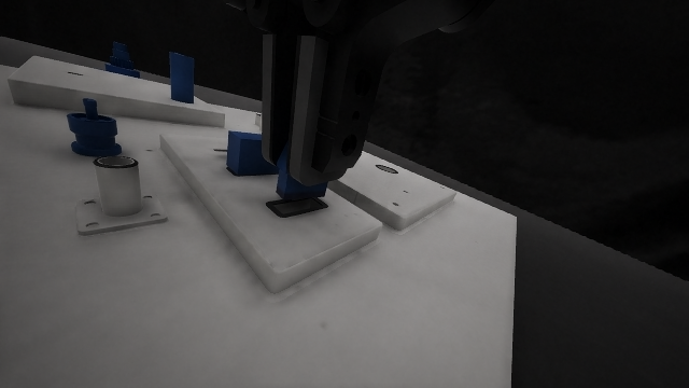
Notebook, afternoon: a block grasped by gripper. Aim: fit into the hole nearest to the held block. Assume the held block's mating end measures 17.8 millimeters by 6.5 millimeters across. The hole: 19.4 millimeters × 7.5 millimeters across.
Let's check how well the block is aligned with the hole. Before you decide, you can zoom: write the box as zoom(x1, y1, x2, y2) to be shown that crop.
zoom(240, 150, 350, 260)
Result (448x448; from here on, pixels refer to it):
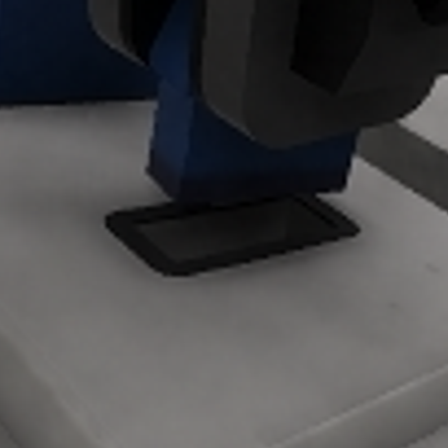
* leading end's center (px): (250, 182)
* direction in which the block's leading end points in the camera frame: [-0.26, 0.90, 0.36]
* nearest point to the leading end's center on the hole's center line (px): (249, 184)
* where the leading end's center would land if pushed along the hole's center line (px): (241, 222)
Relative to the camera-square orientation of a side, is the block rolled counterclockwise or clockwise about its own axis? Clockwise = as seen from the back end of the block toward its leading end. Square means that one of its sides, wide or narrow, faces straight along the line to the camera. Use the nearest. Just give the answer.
counterclockwise
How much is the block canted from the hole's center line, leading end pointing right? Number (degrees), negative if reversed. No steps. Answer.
0.5
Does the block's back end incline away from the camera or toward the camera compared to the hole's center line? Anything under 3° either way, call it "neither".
neither
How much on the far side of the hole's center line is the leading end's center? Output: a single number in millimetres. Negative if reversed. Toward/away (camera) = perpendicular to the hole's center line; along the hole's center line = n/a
0.5
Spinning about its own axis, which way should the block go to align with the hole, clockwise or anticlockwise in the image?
It should go anticlockwise.
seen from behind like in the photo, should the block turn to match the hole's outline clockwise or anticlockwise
anticlockwise
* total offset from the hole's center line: 0.5 mm
